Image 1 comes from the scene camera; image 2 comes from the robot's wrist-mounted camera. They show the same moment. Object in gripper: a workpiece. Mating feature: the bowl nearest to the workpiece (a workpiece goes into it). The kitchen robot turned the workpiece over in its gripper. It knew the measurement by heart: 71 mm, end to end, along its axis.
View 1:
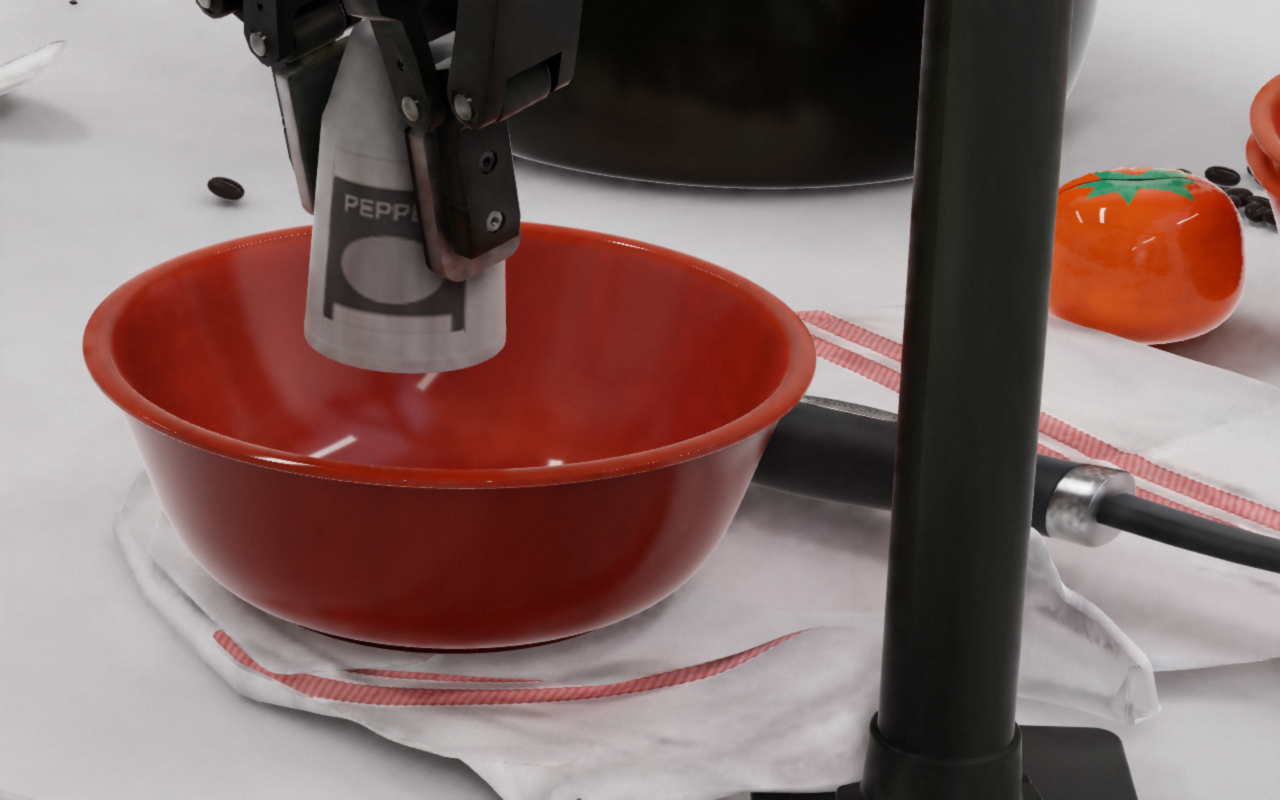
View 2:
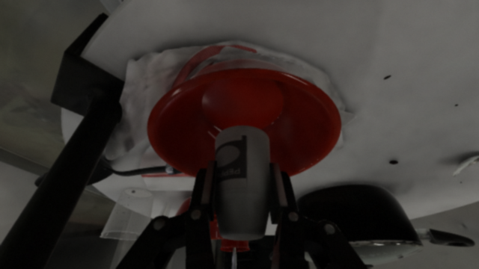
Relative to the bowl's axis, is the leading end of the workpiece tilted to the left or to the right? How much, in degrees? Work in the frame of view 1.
1° left
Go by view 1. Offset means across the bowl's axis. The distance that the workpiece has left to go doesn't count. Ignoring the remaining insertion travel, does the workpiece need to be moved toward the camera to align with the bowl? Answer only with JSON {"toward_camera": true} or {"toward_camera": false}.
{"toward_camera": false}
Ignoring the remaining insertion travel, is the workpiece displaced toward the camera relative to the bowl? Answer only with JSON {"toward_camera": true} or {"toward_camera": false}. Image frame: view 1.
{"toward_camera": true}
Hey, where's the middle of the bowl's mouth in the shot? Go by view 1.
x=451, y=335
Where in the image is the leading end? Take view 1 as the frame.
x=405, y=336
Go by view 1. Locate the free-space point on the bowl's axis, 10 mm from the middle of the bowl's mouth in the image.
x=452, y=293
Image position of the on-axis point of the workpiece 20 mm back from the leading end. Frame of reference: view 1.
x=408, y=251
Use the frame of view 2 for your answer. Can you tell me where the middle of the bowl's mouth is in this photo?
x=243, y=148
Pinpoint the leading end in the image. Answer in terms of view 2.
x=242, y=142
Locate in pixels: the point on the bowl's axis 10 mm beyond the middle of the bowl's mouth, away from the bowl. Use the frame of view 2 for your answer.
x=243, y=158
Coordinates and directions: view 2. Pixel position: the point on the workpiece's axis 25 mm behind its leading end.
x=242, y=169
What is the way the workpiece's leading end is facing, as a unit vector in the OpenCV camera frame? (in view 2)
[0.01, -0.80, 0.60]
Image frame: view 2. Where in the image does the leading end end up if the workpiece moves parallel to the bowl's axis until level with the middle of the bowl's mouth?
x=242, y=138
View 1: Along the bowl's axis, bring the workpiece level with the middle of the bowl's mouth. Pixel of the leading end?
x=404, y=353
